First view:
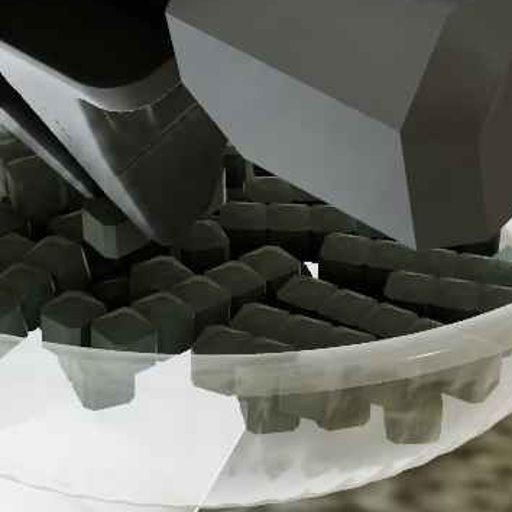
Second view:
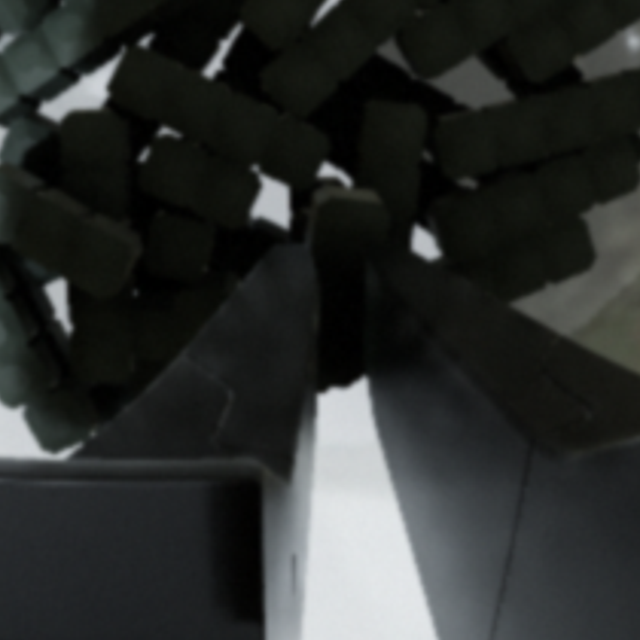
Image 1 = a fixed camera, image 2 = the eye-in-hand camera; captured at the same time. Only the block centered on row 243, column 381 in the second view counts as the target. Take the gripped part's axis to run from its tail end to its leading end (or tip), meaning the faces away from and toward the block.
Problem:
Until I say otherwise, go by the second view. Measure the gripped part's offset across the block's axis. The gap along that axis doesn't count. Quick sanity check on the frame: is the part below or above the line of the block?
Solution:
Below

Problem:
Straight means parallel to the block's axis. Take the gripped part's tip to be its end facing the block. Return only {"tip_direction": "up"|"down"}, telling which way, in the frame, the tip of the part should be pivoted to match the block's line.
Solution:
{"tip_direction": "down"}

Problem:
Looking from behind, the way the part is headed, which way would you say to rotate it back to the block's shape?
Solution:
Counterclockwise.

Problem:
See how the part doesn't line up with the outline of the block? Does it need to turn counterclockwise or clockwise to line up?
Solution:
counterclockwise

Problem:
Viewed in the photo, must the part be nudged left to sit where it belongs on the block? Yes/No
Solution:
No

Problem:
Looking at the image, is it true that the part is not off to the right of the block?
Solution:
Yes

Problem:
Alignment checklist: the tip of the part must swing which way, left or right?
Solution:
right

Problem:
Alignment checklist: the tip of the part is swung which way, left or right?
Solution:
left
